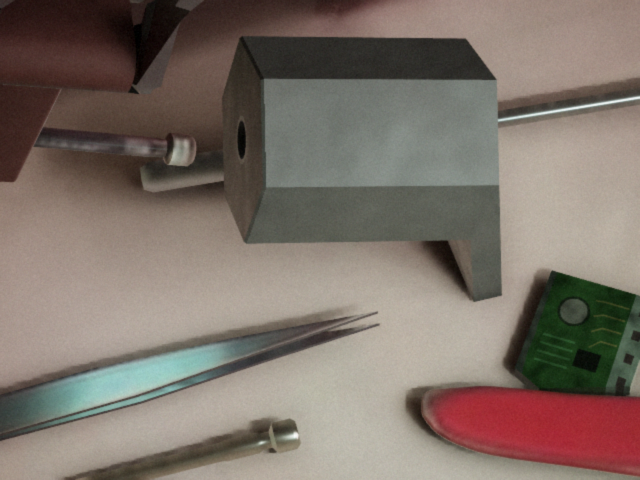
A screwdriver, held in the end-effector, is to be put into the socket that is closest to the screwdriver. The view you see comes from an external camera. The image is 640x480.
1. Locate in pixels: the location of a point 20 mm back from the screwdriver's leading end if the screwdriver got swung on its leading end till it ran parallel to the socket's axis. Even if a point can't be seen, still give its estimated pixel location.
[92, 151]
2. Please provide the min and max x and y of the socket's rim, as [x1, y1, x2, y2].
[237, 120, 245, 159]
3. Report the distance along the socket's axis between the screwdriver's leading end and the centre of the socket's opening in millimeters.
10.5 mm
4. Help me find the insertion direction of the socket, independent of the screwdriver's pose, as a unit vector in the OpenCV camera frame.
[0.97, -0.02, 0.26]
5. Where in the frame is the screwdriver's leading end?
[192, 150]
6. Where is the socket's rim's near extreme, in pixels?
[245, 139]
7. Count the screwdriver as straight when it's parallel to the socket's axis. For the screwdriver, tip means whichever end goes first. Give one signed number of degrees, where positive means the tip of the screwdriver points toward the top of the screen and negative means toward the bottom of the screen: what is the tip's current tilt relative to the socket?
-5
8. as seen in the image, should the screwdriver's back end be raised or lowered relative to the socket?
it should be lowered.
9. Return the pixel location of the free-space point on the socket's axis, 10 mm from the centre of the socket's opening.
[192, 140]
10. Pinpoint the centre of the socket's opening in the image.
[241, 139]
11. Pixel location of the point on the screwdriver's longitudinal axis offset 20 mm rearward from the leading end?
[95, 142]
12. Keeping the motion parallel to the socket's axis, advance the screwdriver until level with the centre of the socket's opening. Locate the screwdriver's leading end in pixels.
[243, 150]
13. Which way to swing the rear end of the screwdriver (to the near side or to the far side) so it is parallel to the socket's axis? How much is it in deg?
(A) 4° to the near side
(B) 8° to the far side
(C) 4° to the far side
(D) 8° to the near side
B
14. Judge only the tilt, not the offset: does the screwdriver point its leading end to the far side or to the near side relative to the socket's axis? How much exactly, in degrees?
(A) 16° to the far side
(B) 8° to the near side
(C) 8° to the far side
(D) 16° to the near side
C
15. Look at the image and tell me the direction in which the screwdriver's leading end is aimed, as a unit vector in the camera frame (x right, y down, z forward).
[0.92, 0.07, 0.39]
